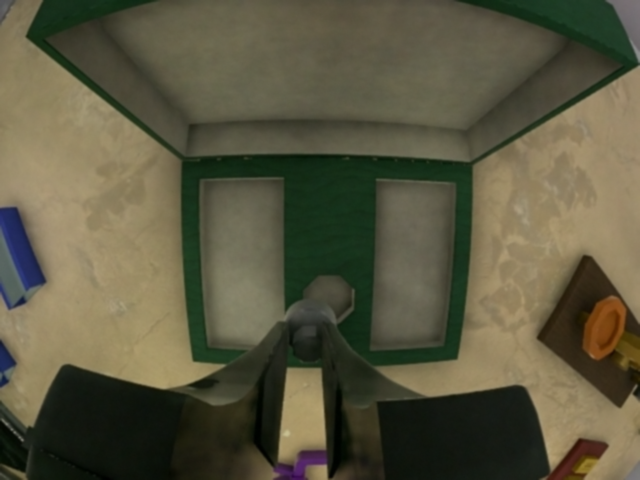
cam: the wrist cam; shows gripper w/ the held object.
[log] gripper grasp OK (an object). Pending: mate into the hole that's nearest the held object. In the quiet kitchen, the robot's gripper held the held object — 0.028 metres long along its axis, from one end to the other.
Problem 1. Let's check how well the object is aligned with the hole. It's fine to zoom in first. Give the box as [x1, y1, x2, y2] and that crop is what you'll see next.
[240, 210, 420, 390]
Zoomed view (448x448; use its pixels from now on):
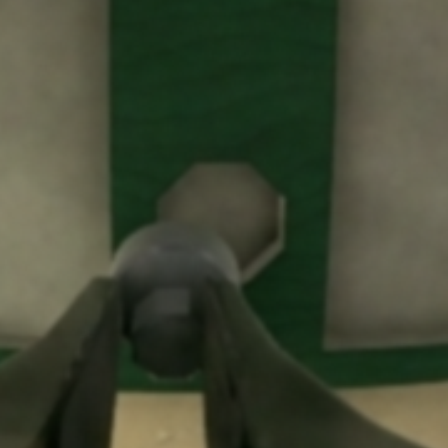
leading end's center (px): [174, 276]
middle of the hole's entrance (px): [221, 225]
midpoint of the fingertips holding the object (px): [173, 269]
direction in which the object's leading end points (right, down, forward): [-0.01, -0.23, 0.97]
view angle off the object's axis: 28°
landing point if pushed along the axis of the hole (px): [175, 243]
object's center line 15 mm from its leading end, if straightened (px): [174, 304]

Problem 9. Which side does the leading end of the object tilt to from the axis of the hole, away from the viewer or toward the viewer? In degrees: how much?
7° toward

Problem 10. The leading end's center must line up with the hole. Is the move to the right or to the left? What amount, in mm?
10.9 mm right

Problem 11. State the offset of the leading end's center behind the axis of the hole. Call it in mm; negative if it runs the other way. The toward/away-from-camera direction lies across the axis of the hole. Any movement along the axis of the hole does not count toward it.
3.5

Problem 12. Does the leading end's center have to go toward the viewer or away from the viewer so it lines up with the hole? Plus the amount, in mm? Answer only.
3.5 mm toward
